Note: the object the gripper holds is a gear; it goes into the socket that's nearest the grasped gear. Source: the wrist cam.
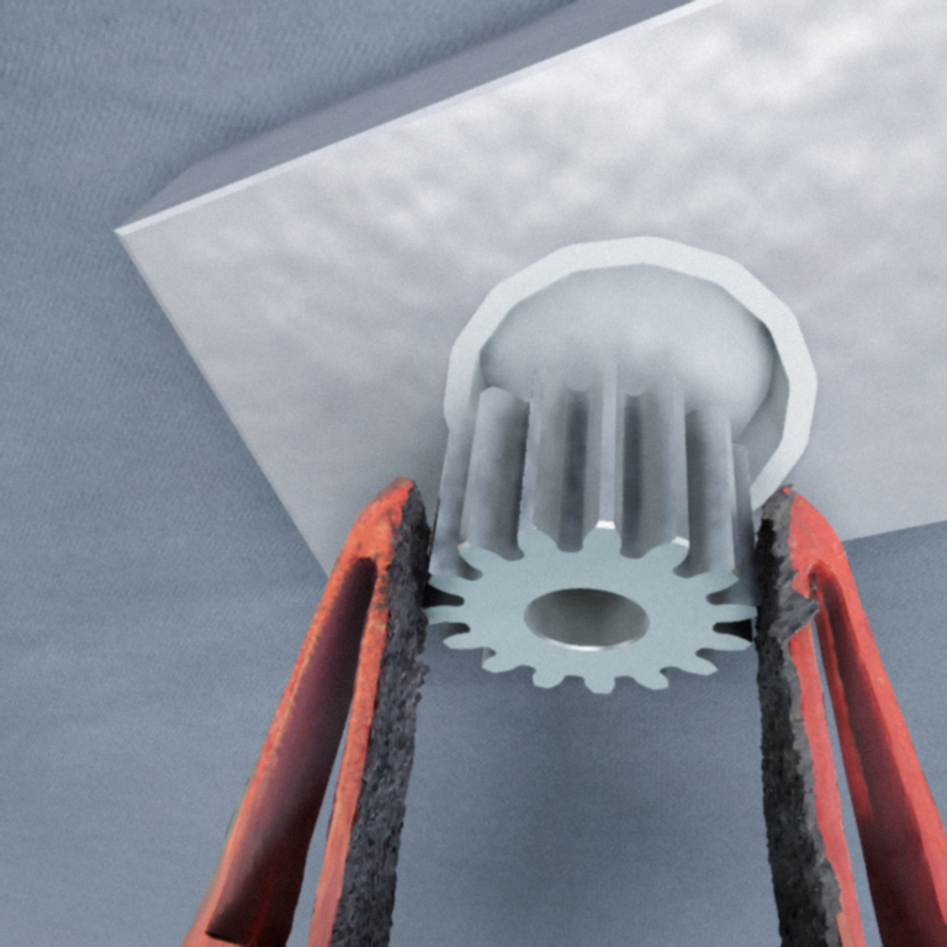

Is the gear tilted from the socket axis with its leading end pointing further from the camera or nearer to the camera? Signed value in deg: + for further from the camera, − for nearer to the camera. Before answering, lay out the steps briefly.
If it were straight, the gear would be seen about 35° from end-on
It's seen about 51° from end-on
Its rear end leans 51 - 35 = 16° further from the camera, so its leading end points nearer to the camera
Answer: -16

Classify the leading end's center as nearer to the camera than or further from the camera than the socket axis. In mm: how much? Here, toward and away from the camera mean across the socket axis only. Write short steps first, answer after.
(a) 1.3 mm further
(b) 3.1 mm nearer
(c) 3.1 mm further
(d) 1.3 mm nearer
Leading end at [592, 465], socket at [624, 412]
Gap along the axis ≈ 12.4 mm
Pushed straight in, it lands at [594, 420]
Its miss has a component of 7.3 px further from the camera
Scale that way ≈ 5.55 px/mm
Offset = 7.3 / 5.55 = 1.3 mm
Answer: a

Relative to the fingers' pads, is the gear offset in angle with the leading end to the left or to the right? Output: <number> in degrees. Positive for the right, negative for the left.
1

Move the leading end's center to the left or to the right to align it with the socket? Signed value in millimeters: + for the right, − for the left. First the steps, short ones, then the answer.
Leading end at [592, 465], socket at [624, 412]
Gap along the axis ≈ 12.4 mm
Pushed straight in, it lands at [594, 420]
Its miss has a component of 30.1 px to the left
Scale that way ≈ 6.59 px/mm
Offset = 30.1 / 6.59 = 4.6 mm
Answer: 4.6

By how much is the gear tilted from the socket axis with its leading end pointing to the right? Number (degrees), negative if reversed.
1

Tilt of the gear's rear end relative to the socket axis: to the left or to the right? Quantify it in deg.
left, 1°
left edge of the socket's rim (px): [467, 412]
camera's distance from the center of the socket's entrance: 14.3 cm
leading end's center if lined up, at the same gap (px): [625, 458]
